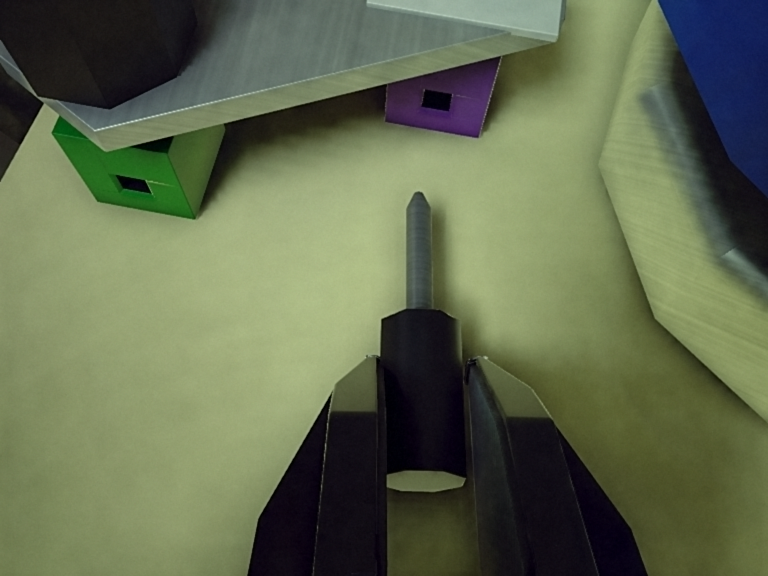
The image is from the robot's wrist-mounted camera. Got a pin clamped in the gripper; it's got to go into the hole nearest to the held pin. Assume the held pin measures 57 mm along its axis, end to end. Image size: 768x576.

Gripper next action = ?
Tilt the pin's back end 9.5° left and 5.8° away from the camera, pivoting on its leading end. Move the pin 2.4 mm away from the camera. Then slide it straight in.
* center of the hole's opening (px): (436, 102)
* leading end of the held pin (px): (418, 193)
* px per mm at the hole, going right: 4.6
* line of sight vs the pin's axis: 53.4°
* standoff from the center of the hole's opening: 24.7 mm
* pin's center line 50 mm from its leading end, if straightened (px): (369, 440)
